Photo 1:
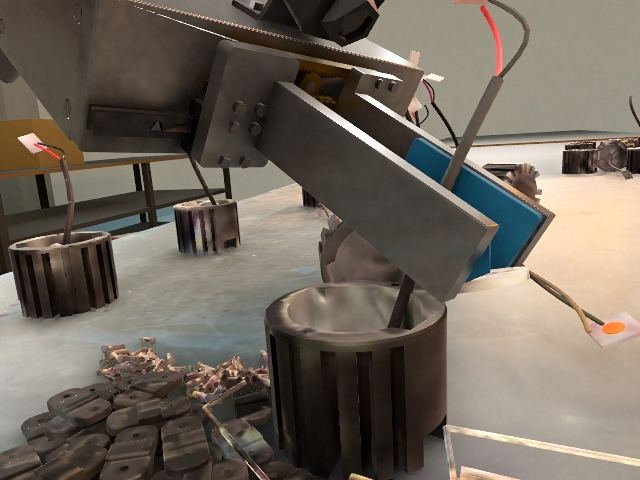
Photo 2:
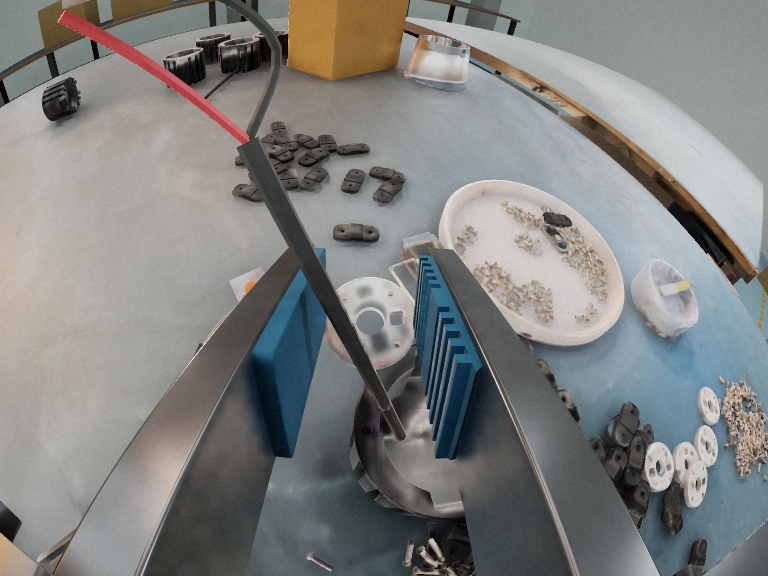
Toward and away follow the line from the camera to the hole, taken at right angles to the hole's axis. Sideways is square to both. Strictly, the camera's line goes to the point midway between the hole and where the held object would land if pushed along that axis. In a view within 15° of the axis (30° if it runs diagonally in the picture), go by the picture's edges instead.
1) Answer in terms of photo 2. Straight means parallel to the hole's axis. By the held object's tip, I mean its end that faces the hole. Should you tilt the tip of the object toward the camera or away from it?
toward

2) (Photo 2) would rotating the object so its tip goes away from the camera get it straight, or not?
no

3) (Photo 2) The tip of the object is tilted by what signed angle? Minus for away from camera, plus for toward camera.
-15°

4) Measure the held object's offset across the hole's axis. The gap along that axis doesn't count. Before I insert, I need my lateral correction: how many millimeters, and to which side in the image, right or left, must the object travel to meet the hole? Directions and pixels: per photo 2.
32 mm, right

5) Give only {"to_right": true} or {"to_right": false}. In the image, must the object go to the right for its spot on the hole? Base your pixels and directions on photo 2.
{"to_right": true}

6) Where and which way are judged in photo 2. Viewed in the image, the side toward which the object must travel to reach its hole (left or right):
Right

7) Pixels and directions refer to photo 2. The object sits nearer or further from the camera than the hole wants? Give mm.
Further, 13 mm.

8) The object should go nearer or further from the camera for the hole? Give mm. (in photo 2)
Nearer, 13 mm.

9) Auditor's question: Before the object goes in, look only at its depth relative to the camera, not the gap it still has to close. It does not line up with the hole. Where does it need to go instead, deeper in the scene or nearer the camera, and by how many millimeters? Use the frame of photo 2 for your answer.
Nearer the camera, 13 mm
